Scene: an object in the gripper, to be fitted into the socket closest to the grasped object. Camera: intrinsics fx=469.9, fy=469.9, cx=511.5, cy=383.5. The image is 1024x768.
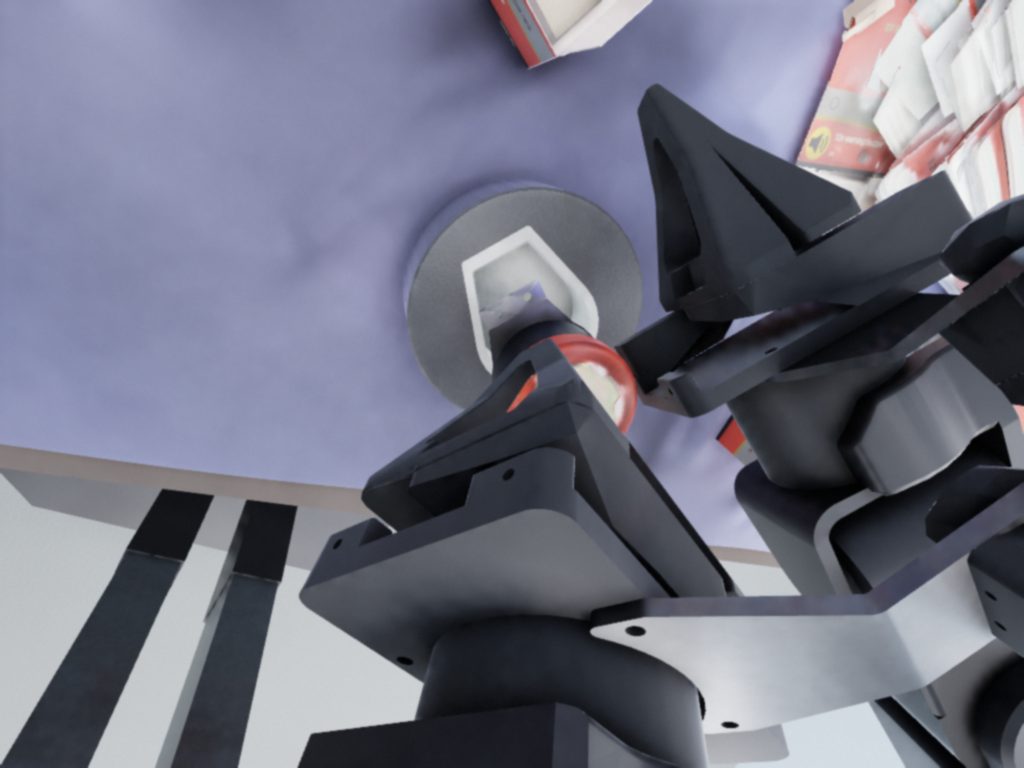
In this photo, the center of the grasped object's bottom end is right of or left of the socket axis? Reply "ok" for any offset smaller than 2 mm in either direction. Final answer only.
left

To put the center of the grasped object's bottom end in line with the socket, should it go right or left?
right

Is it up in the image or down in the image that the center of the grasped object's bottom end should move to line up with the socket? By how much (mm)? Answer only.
8.2 mm up

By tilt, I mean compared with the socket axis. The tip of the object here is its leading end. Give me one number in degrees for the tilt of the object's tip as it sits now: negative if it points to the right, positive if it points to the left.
-3°

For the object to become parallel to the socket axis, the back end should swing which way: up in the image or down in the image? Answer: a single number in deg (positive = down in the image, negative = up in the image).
5

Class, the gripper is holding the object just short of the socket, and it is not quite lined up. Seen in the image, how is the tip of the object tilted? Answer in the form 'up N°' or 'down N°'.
down 5°

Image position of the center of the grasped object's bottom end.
[540, 359]

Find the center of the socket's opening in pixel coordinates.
[531, 318]

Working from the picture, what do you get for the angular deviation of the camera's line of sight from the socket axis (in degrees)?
26

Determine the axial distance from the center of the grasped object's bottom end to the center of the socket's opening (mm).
30.0

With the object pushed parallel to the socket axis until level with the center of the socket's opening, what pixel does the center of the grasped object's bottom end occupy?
[522, 334]
